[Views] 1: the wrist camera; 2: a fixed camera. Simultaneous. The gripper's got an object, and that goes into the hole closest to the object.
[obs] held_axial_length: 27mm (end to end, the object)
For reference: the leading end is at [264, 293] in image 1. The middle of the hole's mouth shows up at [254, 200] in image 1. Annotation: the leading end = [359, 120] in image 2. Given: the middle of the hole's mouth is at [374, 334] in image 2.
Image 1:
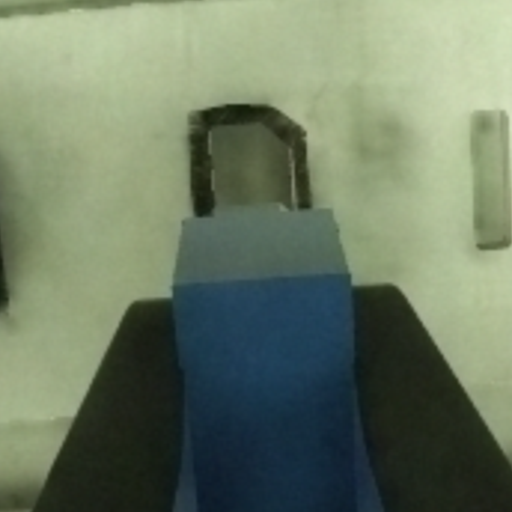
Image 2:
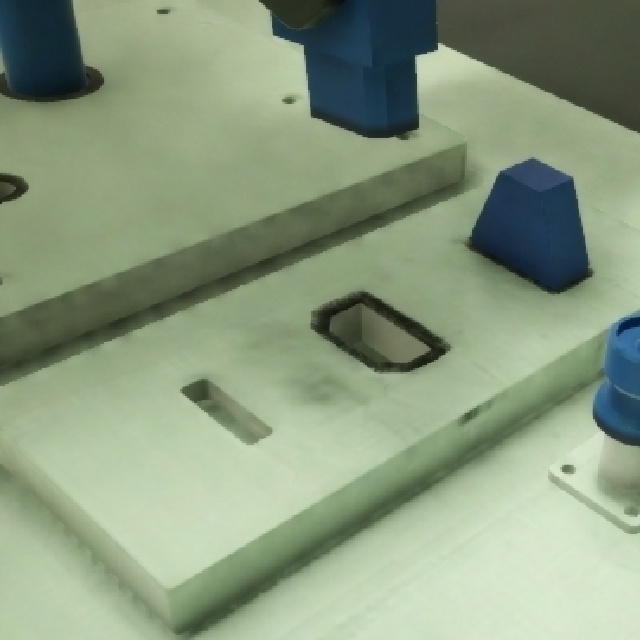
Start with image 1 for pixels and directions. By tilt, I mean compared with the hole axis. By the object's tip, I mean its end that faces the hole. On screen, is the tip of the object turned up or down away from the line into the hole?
up
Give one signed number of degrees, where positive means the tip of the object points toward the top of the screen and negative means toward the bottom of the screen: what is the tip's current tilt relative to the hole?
6
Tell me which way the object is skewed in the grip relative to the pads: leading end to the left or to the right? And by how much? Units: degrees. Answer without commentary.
0°
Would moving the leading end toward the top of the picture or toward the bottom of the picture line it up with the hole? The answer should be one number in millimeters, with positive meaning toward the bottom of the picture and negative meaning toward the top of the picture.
-2.9
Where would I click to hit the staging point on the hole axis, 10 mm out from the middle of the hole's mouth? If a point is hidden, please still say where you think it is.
[257, 214]
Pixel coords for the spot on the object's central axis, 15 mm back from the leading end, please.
[267, 358]
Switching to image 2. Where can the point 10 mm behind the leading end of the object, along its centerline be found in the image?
[354, 49]
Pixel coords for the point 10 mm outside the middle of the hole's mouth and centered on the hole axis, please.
[374, 281]
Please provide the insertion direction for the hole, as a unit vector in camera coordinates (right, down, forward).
[-0.09, 0.77, 0.63]
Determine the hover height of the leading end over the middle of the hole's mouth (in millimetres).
35.6 mm
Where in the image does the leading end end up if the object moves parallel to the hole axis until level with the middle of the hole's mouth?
[364, 325]
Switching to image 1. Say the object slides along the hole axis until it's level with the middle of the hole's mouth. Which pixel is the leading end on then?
[254, 224]
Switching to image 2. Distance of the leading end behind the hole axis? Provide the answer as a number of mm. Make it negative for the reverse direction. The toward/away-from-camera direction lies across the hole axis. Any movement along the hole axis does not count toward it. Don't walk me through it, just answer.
2.4
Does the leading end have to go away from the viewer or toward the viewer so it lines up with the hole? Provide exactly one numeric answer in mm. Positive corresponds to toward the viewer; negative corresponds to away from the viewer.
2.4
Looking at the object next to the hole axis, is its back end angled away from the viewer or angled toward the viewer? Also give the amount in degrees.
away, 6°
